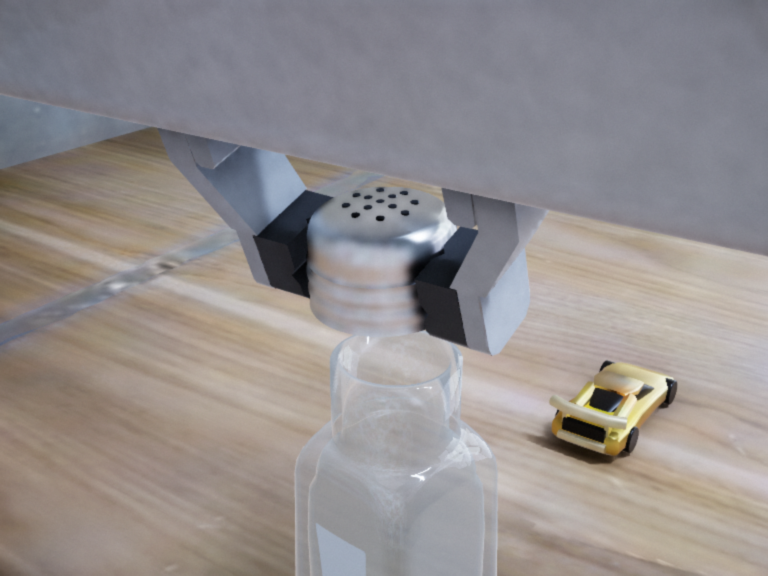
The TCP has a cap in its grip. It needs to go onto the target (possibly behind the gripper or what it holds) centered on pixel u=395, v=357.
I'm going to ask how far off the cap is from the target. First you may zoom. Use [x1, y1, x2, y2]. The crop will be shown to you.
[150, 80, 500, 430]
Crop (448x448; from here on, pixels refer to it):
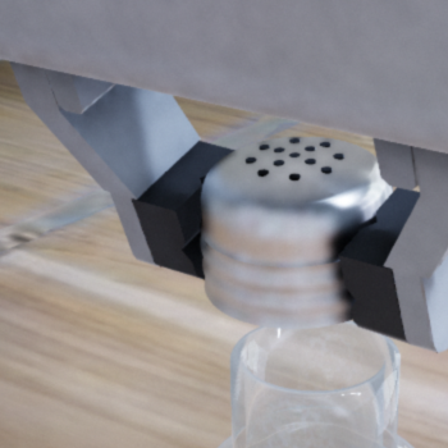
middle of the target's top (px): (314, 355)
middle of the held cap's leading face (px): (301, 277)
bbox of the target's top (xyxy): [230, 316, 399, 398]
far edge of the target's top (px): (313, 316)
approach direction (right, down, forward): [0.01, 0.91, 0.42]
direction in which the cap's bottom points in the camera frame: [0.05, 0.88, 0.48]
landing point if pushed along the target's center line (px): (301, 364)

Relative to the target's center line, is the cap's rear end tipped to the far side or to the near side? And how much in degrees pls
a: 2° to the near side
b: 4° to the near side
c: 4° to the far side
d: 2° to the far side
b

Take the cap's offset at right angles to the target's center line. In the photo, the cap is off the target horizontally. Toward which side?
The left side

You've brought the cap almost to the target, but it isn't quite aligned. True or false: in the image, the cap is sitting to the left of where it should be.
True

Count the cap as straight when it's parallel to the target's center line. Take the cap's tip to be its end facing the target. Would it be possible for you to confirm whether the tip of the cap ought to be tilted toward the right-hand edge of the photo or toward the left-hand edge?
It ought to be tilted toward the left-hand edge.

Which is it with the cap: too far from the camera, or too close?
Too close to the camera, 3.2 mm.

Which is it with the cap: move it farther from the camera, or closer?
Move it farther from the camera, 3.2 mm.
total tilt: 5°
